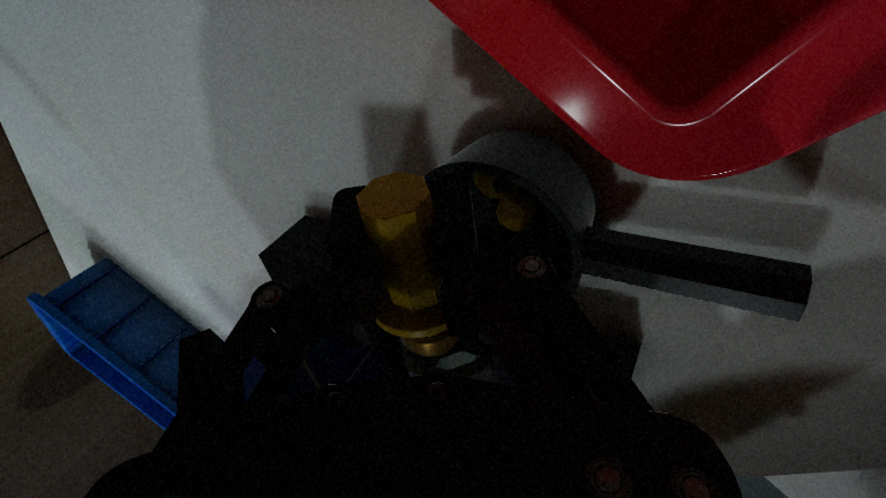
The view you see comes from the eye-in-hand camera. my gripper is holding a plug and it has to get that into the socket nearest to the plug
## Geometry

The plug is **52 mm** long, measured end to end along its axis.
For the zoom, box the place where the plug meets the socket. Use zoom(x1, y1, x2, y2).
zoom(250, 40, 630, 420)
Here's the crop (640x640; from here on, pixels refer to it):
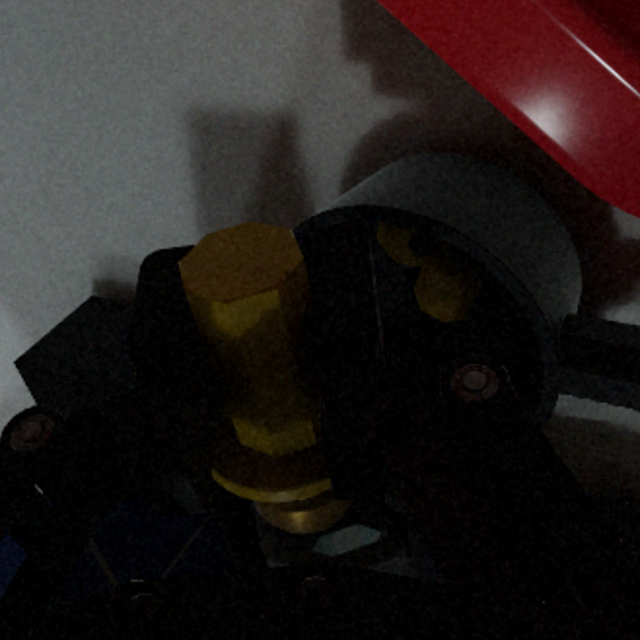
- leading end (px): [308, 496]
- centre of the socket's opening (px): [336, 503]
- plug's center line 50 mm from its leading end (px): [243, 270]
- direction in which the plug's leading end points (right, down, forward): [0.15, 0.70, 0.70]
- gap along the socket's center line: 3.9 mm
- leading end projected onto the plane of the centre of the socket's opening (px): [312, 511]
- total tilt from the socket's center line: 6°
